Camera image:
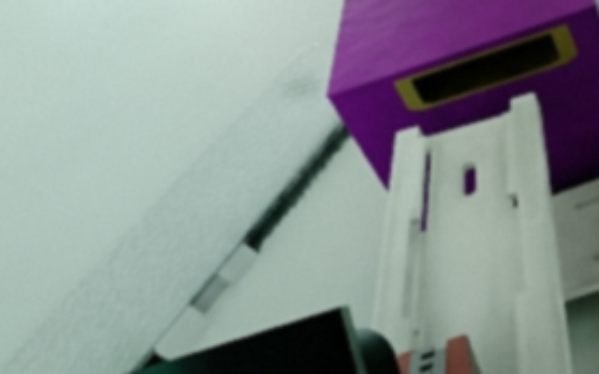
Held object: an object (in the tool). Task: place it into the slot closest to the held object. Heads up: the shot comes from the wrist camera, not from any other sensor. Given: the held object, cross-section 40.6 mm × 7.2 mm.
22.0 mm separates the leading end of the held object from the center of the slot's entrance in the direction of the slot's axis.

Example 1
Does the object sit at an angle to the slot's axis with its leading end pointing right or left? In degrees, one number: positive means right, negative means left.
1
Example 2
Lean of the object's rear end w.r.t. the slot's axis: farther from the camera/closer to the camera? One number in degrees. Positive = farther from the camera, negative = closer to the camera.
-3
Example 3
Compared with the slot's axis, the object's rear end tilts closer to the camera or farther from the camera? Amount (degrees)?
Closer, 3°
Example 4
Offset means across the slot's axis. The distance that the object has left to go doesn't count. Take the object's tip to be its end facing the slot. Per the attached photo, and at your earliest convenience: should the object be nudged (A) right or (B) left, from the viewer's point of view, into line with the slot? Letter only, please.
A
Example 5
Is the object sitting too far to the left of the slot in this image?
Yes
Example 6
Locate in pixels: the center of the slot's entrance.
(485,70)
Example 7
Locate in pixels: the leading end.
(467,121)
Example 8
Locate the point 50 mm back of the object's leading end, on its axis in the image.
(466,250)
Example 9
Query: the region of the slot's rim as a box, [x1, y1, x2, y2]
[411, 35, 558, 102]
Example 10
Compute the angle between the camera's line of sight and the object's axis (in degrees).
36°
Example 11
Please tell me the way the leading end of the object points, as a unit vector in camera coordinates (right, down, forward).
[0.03, -0.59, 0.81]
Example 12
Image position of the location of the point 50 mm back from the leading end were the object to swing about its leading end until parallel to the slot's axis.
(472,258)
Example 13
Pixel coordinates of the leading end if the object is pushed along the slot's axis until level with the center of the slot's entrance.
(465,74)
